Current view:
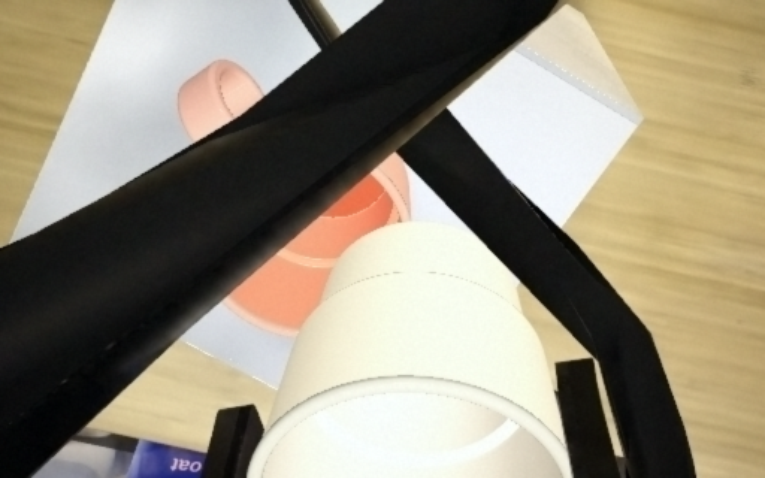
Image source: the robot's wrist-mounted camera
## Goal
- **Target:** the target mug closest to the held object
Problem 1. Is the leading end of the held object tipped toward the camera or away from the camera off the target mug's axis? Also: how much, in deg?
6° toward

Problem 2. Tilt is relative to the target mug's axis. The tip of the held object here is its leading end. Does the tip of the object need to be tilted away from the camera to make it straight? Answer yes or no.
yes

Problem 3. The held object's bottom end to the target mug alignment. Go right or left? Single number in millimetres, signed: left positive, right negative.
33

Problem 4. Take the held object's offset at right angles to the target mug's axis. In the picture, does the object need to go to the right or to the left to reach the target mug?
It needs to go to the left.
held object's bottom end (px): [420, 298]
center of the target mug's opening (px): [301, 244]
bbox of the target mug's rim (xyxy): [199, 146, 405, 332]
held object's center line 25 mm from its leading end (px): [418, 364]
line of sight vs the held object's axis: 36°
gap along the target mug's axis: 28 mm
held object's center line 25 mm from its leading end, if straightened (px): [416, 354]
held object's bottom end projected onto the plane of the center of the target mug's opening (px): [424, 248]
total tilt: 7°
